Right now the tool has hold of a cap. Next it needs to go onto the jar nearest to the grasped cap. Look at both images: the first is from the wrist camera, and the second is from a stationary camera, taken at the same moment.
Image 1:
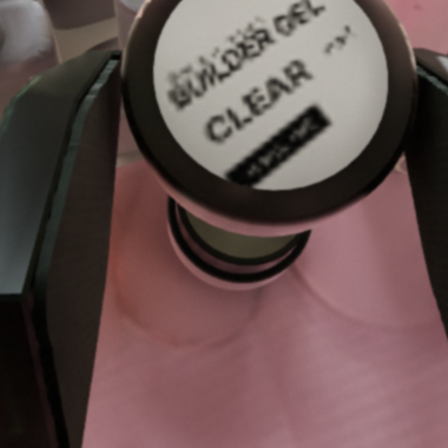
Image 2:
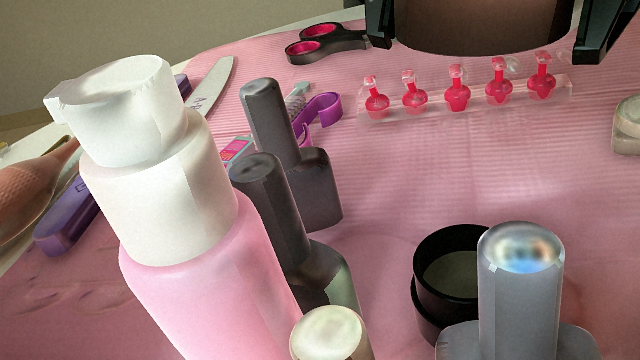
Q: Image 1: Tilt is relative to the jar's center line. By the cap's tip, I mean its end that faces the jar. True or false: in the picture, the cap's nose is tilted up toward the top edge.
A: True

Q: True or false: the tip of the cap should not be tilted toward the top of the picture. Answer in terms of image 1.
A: True

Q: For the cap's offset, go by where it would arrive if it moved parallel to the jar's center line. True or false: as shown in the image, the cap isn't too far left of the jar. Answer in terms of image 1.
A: False

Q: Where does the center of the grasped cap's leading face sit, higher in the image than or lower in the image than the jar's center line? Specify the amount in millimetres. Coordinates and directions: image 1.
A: lower, 4.5 mm

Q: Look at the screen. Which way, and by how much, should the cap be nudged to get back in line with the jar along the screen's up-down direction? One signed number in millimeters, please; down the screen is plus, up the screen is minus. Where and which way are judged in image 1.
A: -4.5 mm
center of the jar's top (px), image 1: (245, 192)
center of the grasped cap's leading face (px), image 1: (262, 102)
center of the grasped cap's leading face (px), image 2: (478, 29)
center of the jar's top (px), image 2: (466, 259)
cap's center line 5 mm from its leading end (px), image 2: (479, 6)
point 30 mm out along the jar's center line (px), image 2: (459, 183)
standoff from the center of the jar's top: 71.5 mm
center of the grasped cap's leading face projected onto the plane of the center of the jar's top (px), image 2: (488, 253)
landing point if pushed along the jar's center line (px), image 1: (222, 211)
